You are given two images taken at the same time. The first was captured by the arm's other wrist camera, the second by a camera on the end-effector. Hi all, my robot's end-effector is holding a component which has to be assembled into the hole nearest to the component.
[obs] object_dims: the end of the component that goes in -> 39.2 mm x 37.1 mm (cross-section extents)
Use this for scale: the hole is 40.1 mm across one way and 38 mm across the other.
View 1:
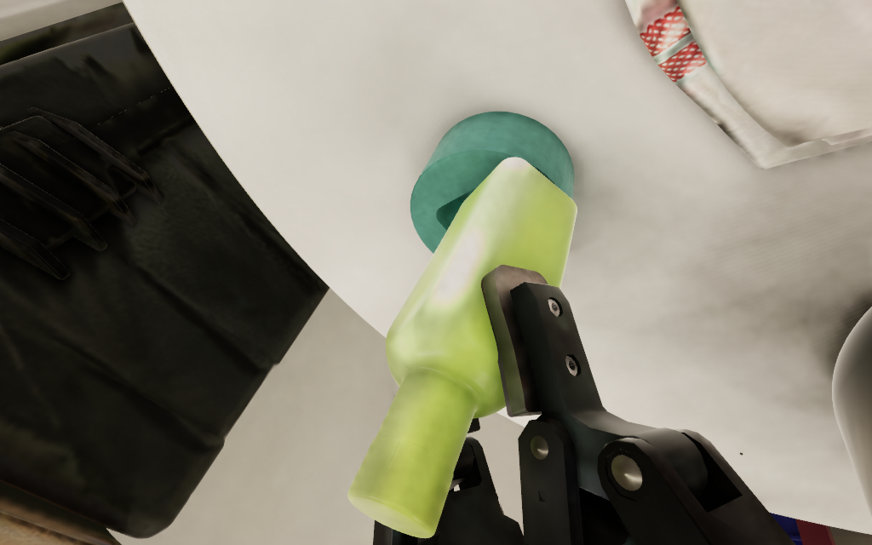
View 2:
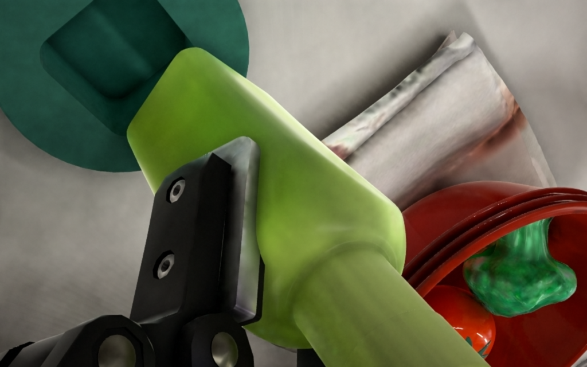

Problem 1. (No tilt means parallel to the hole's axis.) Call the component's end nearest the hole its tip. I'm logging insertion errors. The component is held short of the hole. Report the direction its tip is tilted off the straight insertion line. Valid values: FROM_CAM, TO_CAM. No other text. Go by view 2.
FROM_CAM
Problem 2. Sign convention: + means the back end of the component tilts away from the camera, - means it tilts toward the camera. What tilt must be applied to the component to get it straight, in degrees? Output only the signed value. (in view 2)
+2
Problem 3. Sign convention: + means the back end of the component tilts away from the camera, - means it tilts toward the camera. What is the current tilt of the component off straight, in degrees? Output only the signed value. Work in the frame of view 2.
-2
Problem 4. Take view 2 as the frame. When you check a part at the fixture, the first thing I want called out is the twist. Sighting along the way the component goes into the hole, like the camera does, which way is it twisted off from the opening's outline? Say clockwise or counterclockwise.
counterclockwise
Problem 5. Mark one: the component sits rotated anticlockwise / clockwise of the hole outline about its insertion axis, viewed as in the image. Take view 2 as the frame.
anticlockwise
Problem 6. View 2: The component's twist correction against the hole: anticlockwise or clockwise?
The twist correction is clockwise.
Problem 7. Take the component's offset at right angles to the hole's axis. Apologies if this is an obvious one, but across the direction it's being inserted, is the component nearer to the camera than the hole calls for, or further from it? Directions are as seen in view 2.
further
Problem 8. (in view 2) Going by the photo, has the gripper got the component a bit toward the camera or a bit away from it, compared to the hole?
A bit away from the camera, 22 mm.
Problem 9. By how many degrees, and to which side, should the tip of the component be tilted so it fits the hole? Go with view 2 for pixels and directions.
3° to the right
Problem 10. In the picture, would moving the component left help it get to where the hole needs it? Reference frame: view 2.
Yes
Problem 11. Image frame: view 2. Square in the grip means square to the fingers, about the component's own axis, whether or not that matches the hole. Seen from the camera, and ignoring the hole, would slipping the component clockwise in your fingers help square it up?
Yes
